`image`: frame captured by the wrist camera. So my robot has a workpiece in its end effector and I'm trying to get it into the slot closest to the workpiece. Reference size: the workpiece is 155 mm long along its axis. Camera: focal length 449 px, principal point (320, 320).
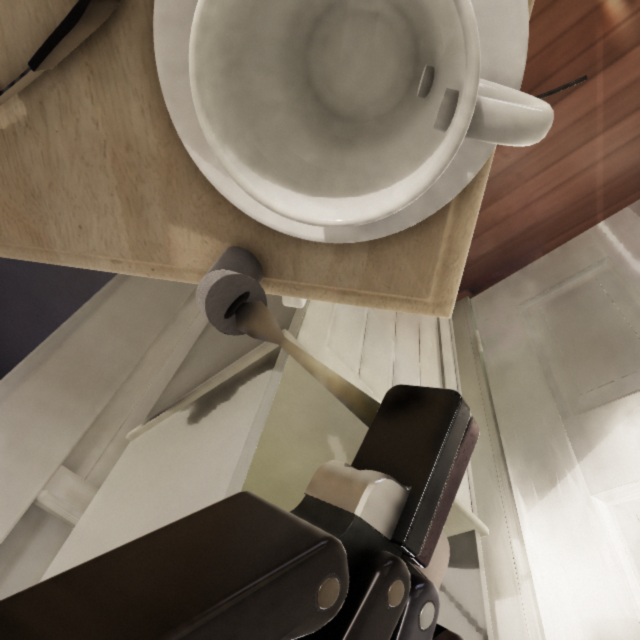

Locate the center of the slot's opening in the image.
(237, 305)
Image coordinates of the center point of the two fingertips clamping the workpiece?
(437, 402)
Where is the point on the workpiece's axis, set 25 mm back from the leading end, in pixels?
(254, 319)
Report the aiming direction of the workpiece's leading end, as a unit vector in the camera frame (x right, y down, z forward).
[-0.44, -0.25, 0.86]
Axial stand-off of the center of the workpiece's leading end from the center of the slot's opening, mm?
Can't tell exactly from nearly end-on: roughly 0 to 11 mm. A look from the side would settle it.
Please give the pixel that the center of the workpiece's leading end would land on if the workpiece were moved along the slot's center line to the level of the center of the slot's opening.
(239, 307)
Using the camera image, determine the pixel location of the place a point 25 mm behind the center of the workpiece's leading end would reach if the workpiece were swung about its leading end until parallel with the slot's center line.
(249, 313)
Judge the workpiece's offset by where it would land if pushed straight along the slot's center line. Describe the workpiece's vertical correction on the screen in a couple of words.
Move it up
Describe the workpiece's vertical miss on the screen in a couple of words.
Too far down
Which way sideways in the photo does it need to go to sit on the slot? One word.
left
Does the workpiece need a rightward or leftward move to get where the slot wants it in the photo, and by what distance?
Leftward, 1.2 mm
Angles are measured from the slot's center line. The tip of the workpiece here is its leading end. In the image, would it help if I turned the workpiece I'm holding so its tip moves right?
Yes
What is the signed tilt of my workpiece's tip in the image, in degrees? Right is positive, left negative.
-5°
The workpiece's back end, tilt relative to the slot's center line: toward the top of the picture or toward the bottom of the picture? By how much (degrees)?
6° down
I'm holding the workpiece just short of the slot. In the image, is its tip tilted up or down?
Up
